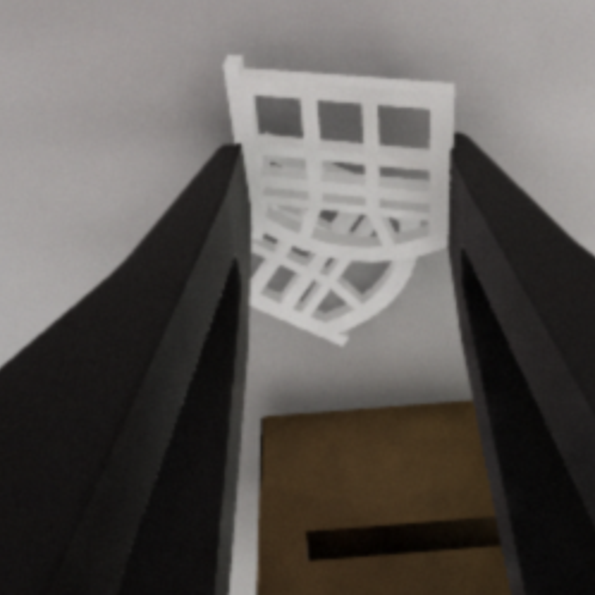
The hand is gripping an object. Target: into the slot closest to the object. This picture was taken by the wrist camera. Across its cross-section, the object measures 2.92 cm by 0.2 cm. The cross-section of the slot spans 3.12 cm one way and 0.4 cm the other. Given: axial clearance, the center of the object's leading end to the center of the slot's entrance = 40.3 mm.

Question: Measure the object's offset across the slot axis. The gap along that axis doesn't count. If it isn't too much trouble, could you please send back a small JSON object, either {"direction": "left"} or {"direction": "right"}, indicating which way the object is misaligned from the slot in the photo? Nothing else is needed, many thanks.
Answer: {"direction": "left"}
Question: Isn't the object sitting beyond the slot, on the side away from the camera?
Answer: Yes
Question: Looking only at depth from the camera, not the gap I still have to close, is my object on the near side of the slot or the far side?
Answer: It's on the far side.
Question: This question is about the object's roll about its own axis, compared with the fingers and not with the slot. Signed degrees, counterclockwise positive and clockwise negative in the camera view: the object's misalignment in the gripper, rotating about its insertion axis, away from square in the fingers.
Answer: -11°
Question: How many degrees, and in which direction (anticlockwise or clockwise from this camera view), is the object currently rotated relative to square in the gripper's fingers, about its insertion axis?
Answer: 11°, clockwise
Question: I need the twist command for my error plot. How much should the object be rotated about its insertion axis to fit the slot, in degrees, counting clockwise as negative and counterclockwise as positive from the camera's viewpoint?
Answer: 13°
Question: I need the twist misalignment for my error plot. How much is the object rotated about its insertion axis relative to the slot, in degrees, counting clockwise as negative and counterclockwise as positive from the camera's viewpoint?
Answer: -13°
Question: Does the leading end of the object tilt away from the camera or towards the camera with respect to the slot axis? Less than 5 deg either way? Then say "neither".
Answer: Away
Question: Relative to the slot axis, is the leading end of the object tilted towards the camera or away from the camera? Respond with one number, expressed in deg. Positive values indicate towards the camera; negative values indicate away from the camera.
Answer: -8
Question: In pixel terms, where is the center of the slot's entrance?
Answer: (412, 537)
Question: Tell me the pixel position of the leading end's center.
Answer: (348, 254)
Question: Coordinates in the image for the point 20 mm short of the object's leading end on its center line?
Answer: (342, 153)
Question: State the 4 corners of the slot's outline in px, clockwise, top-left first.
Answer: (306, 531), (513, 515), (521, 544), (306, 561)
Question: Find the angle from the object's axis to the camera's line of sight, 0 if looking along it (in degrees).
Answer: 39
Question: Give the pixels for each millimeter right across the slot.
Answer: 6.8
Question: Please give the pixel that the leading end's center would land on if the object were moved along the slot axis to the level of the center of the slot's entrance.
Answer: (360, 450)
